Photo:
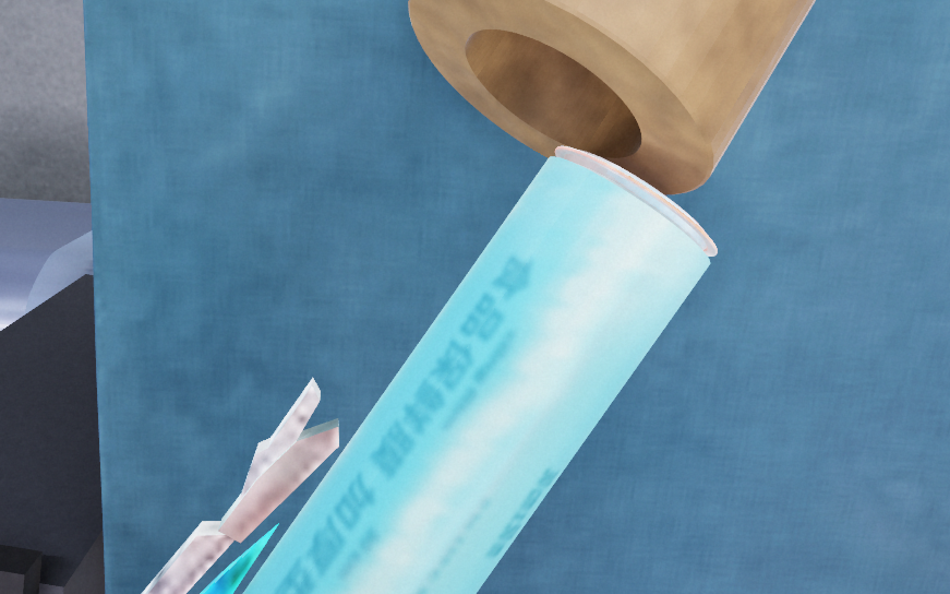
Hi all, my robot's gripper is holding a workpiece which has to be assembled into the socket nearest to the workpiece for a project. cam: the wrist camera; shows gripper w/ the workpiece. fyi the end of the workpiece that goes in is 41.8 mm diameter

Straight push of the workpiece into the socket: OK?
No. Tilt the workpiece's back end 3° right and 9° toward the camera, pivoting on its leading end. Move the workpiece 27.7 mm left and 4.7 mm toward the camera. Then slide it straight in.
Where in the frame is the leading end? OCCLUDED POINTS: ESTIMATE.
(637, 195)
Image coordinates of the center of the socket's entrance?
(550, 97)
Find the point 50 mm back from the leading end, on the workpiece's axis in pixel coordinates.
(507, 379)
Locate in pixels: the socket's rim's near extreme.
(566, 54)
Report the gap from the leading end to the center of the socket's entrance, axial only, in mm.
7.2 mm
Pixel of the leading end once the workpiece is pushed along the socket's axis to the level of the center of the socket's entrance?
(653, 169)
